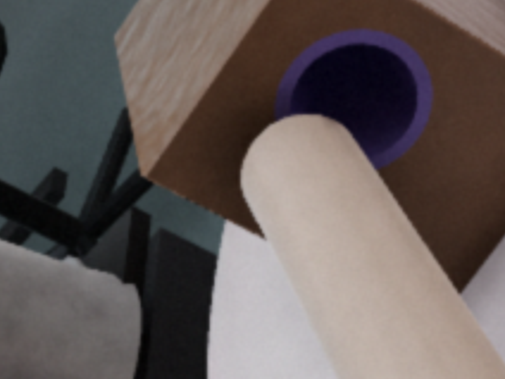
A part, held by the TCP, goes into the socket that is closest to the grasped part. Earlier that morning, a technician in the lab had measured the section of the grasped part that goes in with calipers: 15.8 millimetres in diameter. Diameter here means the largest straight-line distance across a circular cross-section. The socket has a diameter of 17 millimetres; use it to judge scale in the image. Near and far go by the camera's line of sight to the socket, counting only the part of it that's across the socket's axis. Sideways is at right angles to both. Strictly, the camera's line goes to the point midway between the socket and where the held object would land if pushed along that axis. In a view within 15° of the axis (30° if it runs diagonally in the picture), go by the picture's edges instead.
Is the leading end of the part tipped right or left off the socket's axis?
left
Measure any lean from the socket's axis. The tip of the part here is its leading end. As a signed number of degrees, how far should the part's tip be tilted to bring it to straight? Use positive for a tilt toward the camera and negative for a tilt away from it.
-4°
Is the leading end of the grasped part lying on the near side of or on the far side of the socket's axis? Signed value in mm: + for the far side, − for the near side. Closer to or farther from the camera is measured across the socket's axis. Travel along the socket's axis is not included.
2.6
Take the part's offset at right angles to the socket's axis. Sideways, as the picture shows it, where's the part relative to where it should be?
Too far left
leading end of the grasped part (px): [295, 161]
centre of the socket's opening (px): [354, 103]
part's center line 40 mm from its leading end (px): [403, 346]
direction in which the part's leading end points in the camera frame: [-0.29, -0.38, 0.88]
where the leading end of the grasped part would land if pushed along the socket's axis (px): [291, 150]
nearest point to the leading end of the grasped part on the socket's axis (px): [359, 113]
